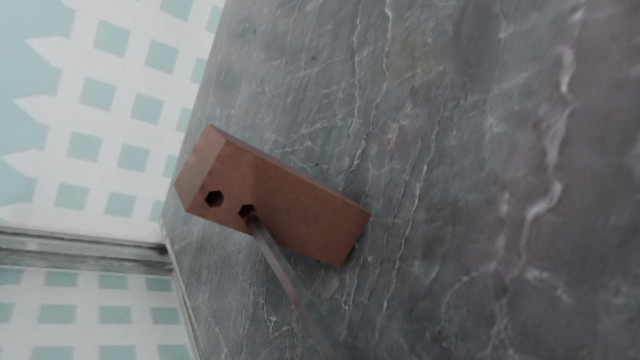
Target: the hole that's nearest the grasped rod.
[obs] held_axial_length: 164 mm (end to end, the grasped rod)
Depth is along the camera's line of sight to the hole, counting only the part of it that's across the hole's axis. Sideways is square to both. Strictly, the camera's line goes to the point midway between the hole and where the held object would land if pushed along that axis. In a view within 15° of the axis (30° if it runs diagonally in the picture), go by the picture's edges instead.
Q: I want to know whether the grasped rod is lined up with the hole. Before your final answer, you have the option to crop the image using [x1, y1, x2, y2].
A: [210, 190, 310, 290]
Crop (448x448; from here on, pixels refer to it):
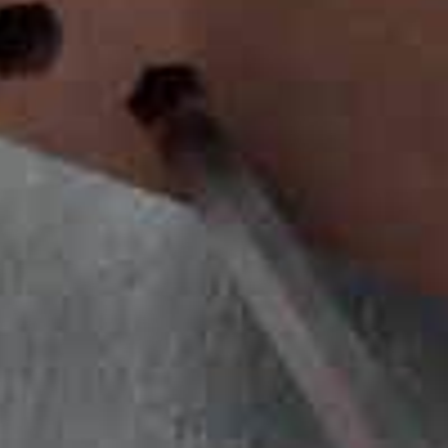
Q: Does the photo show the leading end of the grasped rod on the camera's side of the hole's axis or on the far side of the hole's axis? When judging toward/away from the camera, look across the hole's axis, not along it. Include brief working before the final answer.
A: Leading end at (190, 139), hole at (168, 99)
Gap along the axis ≈ 2.5 mm
Pushed straight in, it lands at (179, 125)
Its miss has a component of 27.0 px away from the camera
Scale that way ≈ 11.64 px/mm
Offset = 27.0 / 11.64 = 2.3 mm
Answer: Far side
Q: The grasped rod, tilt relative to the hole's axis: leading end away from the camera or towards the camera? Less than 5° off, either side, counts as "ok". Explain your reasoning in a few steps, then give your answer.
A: If it were straight, the grasped rod would be seen about 32° from end-on
It's seen about 39° from end-on
Its back end leans 39 - 32 = 7° away from the camera, so its leading end points towards the camera
Answer: Towards
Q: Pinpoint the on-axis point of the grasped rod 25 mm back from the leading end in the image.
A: (324, 354)
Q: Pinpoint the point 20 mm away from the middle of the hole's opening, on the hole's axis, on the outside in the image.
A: (264, 224)
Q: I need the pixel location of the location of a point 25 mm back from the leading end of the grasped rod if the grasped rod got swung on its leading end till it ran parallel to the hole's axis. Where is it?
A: (319, 310)
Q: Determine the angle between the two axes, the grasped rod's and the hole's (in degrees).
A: 8°
